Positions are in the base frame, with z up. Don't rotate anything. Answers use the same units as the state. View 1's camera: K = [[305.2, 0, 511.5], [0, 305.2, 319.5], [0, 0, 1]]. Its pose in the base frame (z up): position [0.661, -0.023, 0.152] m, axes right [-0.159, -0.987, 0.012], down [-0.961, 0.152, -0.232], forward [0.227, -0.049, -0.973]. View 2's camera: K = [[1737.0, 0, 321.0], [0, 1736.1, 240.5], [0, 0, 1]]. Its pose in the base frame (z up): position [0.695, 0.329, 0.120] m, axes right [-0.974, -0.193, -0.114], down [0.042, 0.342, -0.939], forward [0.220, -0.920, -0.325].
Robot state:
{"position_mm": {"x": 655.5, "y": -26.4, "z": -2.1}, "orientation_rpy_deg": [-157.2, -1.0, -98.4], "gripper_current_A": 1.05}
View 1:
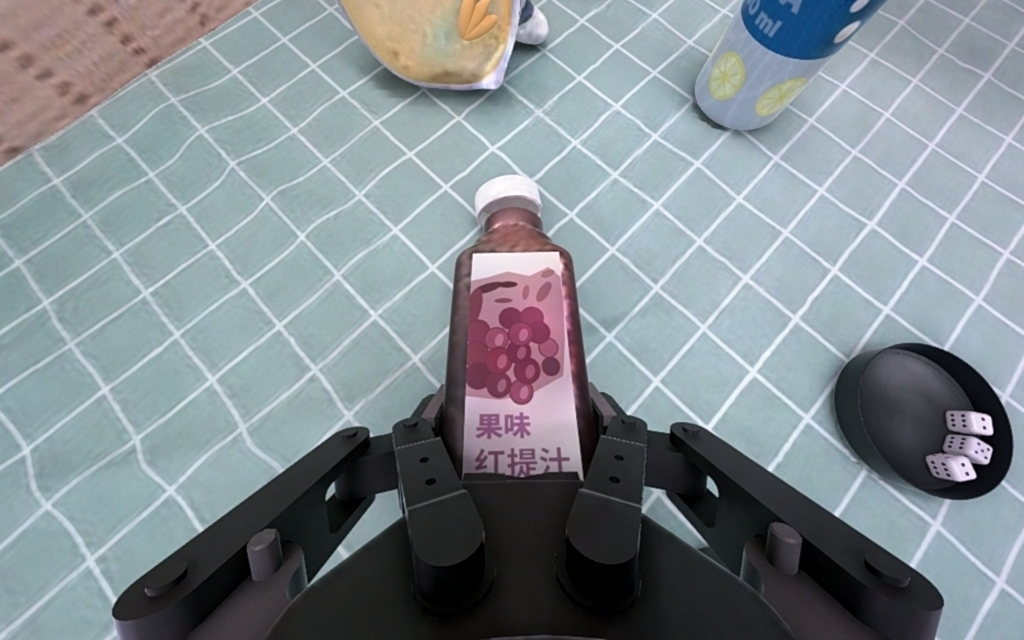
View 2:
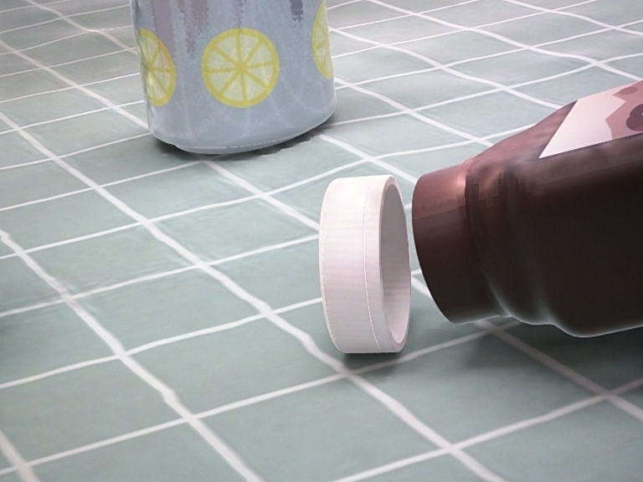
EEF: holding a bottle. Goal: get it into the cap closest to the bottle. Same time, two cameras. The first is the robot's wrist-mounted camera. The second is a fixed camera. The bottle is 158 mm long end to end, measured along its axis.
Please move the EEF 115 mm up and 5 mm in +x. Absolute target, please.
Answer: {"x": 660.5, "y": -26.4, "z": 112.9}
